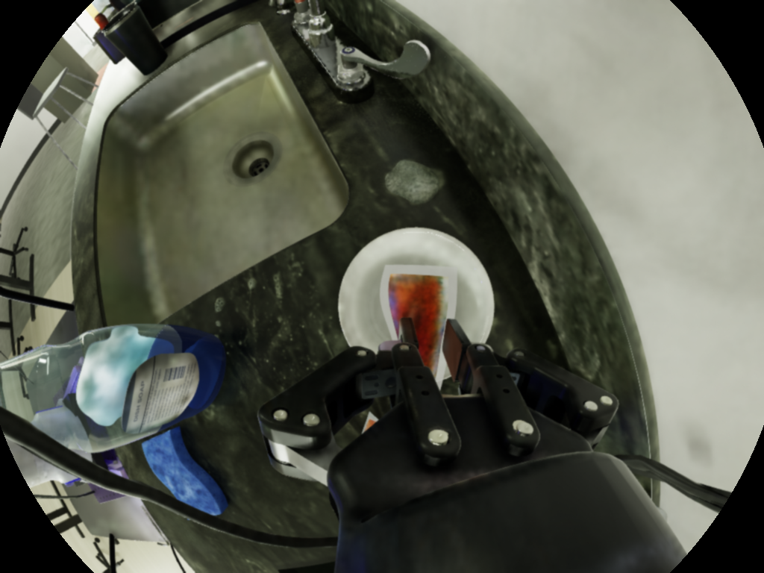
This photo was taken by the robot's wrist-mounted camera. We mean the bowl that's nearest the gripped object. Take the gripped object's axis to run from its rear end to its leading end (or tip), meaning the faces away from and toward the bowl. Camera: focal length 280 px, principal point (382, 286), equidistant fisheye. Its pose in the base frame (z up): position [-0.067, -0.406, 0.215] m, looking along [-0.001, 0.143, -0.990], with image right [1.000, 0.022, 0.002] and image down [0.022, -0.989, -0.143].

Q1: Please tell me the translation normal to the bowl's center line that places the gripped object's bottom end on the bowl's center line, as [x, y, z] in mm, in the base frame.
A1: [7.9, 24.5, 0.0]

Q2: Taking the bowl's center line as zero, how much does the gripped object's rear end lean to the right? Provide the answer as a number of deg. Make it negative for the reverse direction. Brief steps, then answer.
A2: Leading end at (411, 339)
10 mm back along its center line: (413, 344)
If it were straight, that would be at (413, 340)
The difference has a component of 0.1 px to the left
At about 1.68 px/mm, that's 0.1 / 1.68 = 0.1 mm
Its rear end leans asin(0.1 / 10) = 1° that way, so its leading end points to the right
Final answer: -1

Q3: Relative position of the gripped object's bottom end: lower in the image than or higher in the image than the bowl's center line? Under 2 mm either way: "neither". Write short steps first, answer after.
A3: Leading end at (411, 339), bowl at (419, 304)
Gap along the axis ≈ 27.0 mm
Pushed straight in, it lands at (407, 337)
Its miss has a component of 33.4 px toward the bottom of the picture
Scale that way ≈ 1.38 px/mm
Offset = 33.4 / 1.38 = 24.2 mm
Final answer: lower

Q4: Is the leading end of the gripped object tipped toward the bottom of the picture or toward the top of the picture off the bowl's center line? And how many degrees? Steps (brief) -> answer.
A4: Leading end at (411, 339)
10 mm back along its center line: (413, 344)
If it were straight, that would be at (413, 340)
The difference has a component of 4.9 px toward the bottom of the picture
At about 1.68 px/mm, that's 4.9 / 1.68 = 2.9 mm
Its rear end leans asin(2.9 / 10) = 17° that way, so its leading end points toward the top of the picture
Final answer: up, 17°
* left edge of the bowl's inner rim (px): (341, 304)
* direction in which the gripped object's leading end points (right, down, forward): [0.01, -0.15, 0.99]
